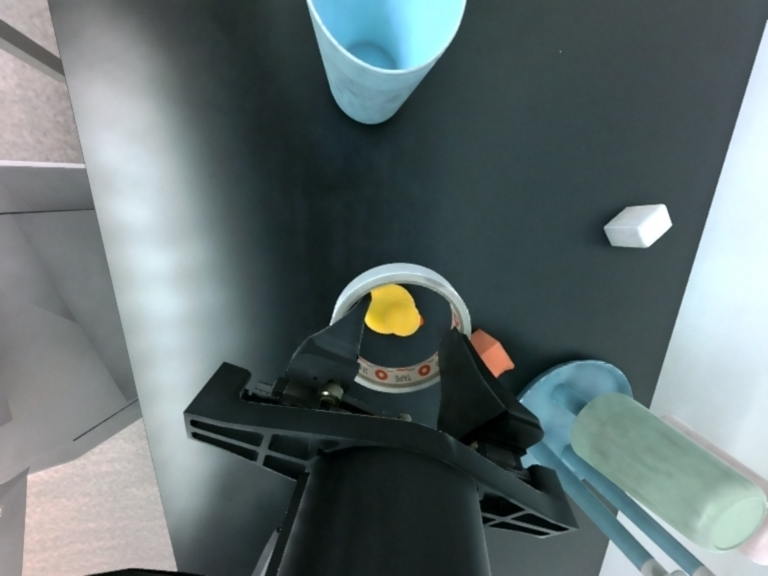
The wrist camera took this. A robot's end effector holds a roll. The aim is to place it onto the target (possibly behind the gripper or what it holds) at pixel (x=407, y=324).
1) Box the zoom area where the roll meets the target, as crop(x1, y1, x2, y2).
crop(300, 180, 510, 390)
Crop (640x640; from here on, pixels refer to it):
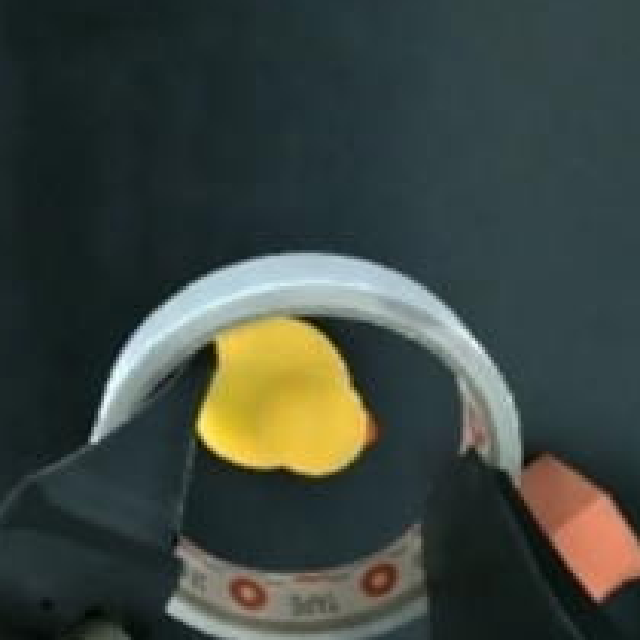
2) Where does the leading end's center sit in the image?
[299, 440]
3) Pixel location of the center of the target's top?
[327, 439]
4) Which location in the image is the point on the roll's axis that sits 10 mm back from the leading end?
[303, 465]
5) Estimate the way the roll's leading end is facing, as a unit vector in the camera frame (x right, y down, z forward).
[-0.04, -0.40, 0.92]
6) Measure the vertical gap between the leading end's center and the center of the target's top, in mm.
17.2
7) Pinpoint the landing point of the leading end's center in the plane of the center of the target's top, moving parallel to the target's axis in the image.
[282, 415]
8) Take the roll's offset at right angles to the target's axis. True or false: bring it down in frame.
True
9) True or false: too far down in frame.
False
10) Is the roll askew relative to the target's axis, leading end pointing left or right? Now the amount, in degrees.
7.7° right
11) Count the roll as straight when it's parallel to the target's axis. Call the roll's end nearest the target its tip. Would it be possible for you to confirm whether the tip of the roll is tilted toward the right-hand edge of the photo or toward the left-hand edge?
It is tilted toward the right-hand edge.
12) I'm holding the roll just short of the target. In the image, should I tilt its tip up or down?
Down
